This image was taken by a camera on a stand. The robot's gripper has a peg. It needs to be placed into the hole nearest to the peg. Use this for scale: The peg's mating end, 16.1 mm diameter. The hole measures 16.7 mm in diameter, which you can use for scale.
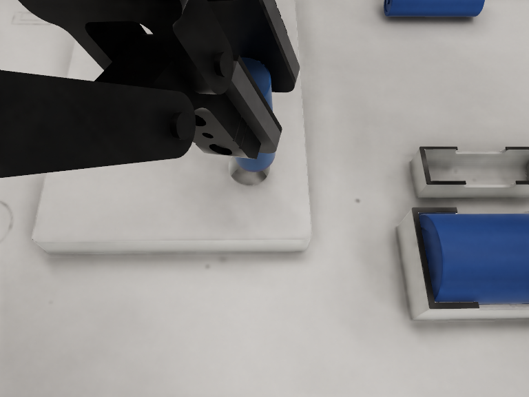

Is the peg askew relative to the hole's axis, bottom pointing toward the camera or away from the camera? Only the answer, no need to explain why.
away
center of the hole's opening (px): [249, 166]
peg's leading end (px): [254, 153]
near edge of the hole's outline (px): [248, 185]
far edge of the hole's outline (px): [249, 149]
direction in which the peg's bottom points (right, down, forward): [0.06, 0.32, 0.95]
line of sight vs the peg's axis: 25°
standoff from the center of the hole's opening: 12 mm
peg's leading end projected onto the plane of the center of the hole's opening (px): [254, 169]
